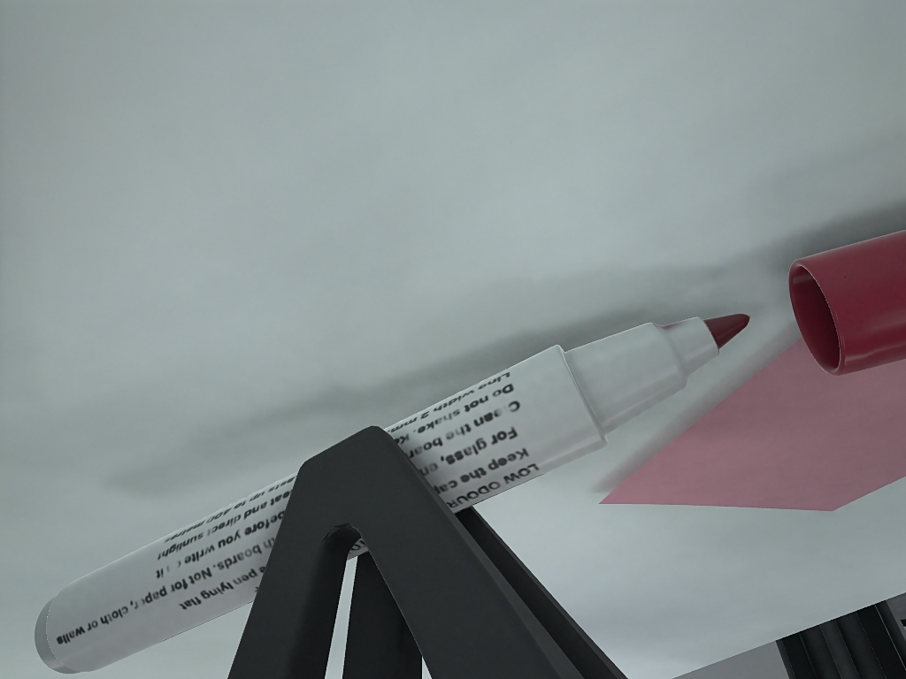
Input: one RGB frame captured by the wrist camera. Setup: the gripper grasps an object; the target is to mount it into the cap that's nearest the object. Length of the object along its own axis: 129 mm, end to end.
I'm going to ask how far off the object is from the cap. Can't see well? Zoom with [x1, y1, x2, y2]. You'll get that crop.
[440, 80, 880, 520]
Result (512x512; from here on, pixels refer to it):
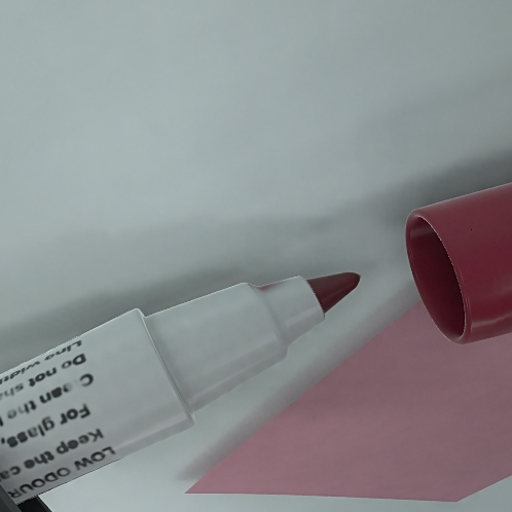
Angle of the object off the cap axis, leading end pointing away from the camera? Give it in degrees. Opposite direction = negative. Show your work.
If it were straight, the object would be seen about 79° from end-on
It's seen about 77° from end-on
Its tail end leans 79 - 77 = 2° towards the camera, so its leading end points away from the camera
Answer: +2
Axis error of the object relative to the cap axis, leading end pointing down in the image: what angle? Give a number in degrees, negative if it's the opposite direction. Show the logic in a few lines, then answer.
Leading end at (361, 274)
30 mm back along its center line: (131, 381)
If it were straight, that would be at (117, 341)
The difference has a component of 42.2 px down in the image
At about 7.8 px/mm, that's 42.2 / 7.8 = 5.4 mm
Its tail end leans asin(5.4 / 30) = 10° that way, so its leading end points up in the image
Answer: -10
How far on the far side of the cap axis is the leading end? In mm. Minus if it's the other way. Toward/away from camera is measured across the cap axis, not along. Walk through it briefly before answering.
Leading end at (361, 274), cap at (433, 277)
Gap along the axis ≈ 6.1 mm
Pushed straight in, it lands at (417, 259)
Its miss has a component of 9.2 px away from the camera
Scale that way ≈ 2.71 px/mm
Offset = 9.2 / 2.71 = 3.4 mm
Answer: +3.4
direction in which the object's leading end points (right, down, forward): [0.87, -0.45, -0.21]
